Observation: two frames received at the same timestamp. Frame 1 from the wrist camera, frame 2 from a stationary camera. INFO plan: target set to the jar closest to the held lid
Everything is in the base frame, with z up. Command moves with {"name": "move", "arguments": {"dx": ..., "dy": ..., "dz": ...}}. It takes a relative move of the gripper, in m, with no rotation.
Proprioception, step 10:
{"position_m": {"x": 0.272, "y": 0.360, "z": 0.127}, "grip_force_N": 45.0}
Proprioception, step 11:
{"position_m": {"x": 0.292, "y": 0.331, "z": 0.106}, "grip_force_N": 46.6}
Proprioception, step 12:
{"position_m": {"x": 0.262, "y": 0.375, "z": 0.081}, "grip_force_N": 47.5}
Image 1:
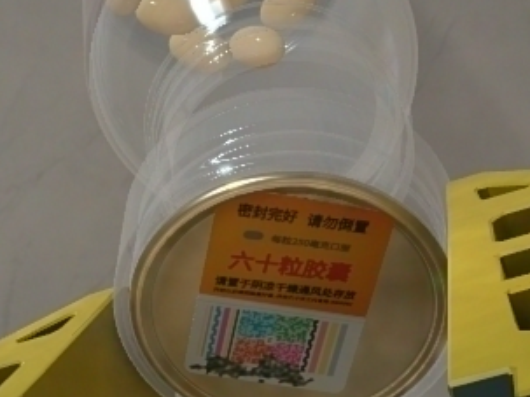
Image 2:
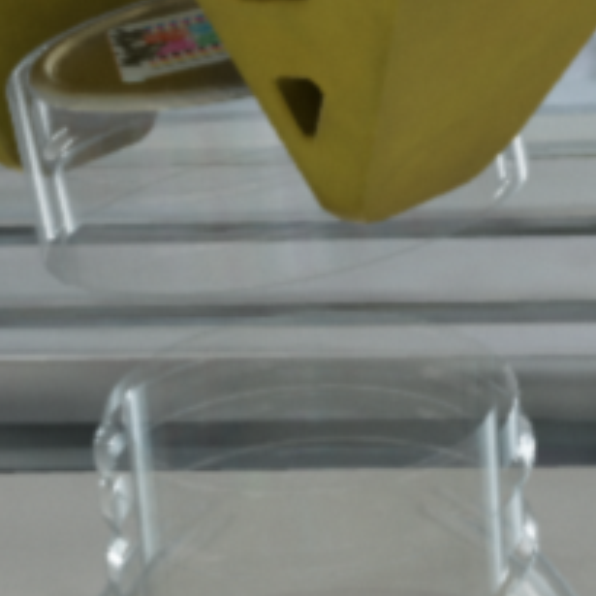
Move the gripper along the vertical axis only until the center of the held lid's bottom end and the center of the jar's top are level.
{"name": "move", "arguments": {"dx": 0.000, "dy": 0.000, "dz": -0.016}}
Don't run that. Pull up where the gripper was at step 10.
{"x": 0.272, "y": 0.360, "z": 0.127}
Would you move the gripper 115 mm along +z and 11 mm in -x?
{"name": "move", "arguments": {"dx": -0.011, "dy": 0.000, "dz": 0.115}}
